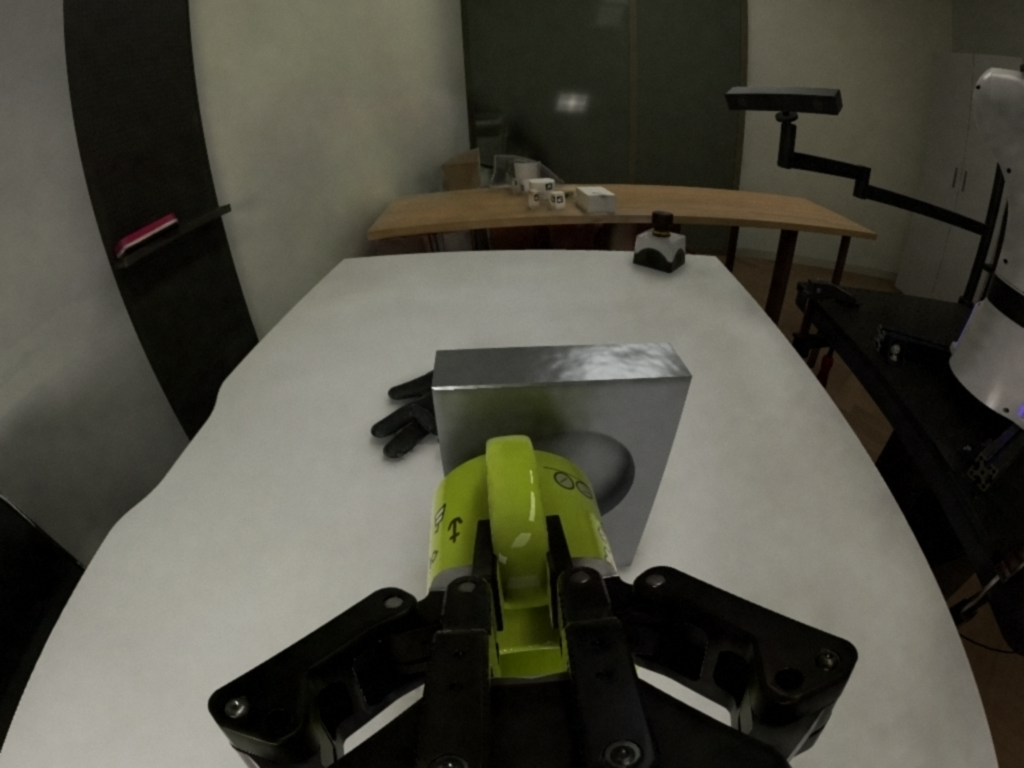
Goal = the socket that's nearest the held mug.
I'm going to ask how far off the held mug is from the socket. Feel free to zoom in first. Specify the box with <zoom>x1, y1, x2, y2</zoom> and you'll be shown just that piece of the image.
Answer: <zoom>340, 300, 740, 700</zoom>
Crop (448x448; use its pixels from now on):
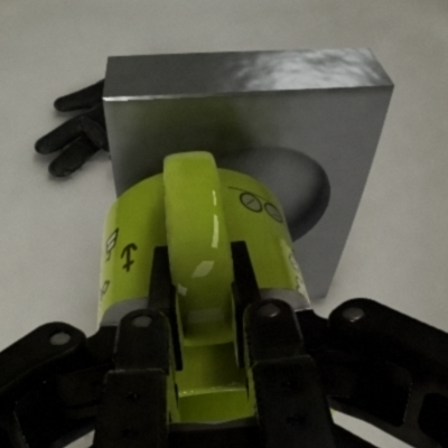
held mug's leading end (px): [194, 232]
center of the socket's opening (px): [248, 208]
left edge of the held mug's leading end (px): [106, 244]
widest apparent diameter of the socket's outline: 168 px
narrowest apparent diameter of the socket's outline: 109 px
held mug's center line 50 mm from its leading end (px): [204, 326]
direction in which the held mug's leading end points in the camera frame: [-0.08, -0.56, 0.83]
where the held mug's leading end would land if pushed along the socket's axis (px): [191, 202]

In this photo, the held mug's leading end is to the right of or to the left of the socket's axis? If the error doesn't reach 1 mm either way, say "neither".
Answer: left

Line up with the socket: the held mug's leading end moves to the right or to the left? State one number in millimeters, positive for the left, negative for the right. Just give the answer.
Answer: -27.5

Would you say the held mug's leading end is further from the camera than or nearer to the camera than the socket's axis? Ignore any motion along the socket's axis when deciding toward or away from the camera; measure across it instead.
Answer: nearer

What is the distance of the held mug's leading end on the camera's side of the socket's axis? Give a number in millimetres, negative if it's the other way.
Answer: 10.7
